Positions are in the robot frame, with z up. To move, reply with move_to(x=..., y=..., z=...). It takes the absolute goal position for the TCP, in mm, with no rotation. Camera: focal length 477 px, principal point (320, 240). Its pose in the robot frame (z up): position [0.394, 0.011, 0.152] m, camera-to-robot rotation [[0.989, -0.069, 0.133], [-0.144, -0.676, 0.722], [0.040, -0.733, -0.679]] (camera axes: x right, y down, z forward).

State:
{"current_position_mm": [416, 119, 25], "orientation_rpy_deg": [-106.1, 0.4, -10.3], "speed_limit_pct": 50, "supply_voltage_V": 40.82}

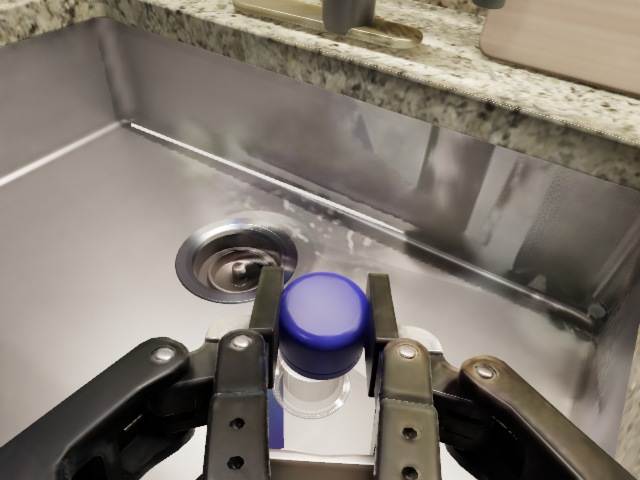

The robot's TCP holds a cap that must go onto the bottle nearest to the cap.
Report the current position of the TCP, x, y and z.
[416, 119, 25]
